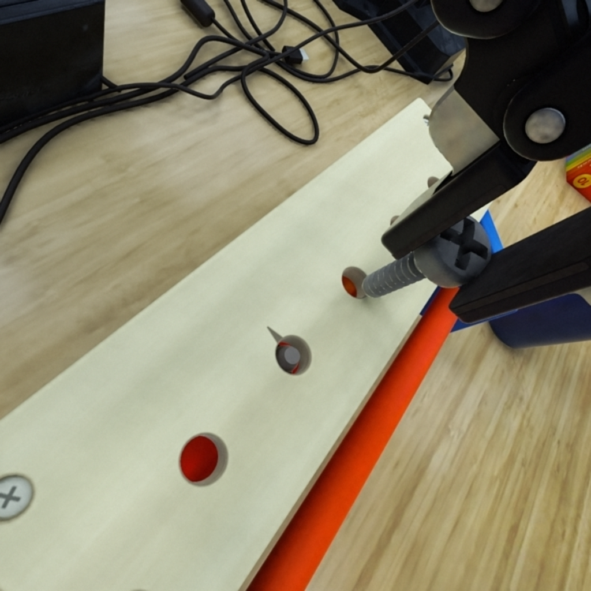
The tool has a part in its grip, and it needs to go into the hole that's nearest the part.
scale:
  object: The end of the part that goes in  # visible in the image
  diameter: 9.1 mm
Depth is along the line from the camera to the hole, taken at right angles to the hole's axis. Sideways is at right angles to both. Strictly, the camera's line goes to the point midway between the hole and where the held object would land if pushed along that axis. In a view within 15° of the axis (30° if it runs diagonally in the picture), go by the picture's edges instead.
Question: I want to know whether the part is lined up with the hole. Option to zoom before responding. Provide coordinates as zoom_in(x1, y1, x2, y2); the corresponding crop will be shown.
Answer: zoom_in(320, 230, 460, 370)
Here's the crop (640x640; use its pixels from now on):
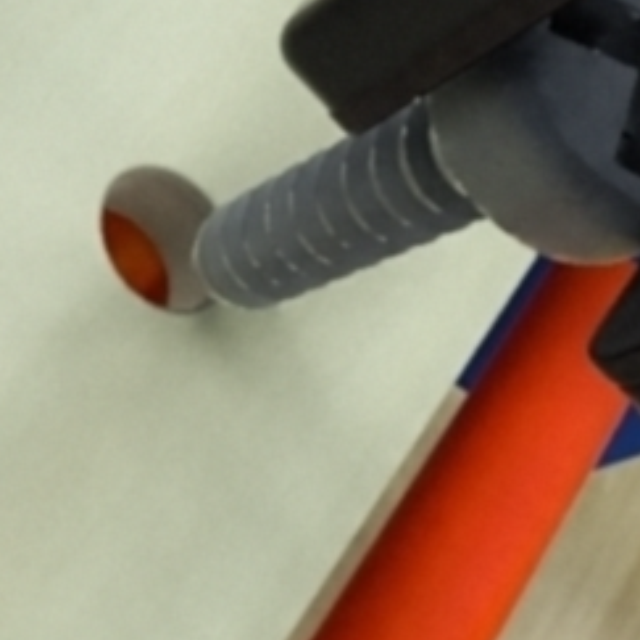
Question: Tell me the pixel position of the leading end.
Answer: x=221, y=267
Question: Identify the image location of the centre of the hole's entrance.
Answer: x=166, y=238
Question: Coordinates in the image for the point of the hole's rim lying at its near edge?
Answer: x=117, y=267
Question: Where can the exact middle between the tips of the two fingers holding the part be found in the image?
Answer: x=543, y=154
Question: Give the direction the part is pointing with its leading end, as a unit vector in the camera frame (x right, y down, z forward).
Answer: [-0.31, 0.21, 0.92]
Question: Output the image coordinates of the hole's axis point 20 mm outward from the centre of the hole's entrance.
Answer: x=323, y=139
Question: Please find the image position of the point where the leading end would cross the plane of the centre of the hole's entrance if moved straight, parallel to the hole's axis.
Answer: x=202, y=278
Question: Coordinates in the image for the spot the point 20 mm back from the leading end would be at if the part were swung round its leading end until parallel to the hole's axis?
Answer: x=387, y=171
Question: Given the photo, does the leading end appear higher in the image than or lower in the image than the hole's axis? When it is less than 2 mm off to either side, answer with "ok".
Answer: Lower
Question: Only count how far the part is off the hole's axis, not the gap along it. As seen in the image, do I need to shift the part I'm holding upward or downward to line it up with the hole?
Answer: upward
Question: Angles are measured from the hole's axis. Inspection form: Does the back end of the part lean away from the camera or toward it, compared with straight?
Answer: The back end leans 11° toward the camera.
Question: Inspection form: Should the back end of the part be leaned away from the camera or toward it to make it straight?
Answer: The back end should be leaned 11° away from the camera.
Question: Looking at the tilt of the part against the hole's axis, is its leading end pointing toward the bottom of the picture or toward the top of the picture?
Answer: Up
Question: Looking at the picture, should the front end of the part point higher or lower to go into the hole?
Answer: lower
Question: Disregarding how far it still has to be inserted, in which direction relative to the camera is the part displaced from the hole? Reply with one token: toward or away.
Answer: away
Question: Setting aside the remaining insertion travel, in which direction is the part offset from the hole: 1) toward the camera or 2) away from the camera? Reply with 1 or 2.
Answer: 2
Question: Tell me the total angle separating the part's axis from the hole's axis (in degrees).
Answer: 11°
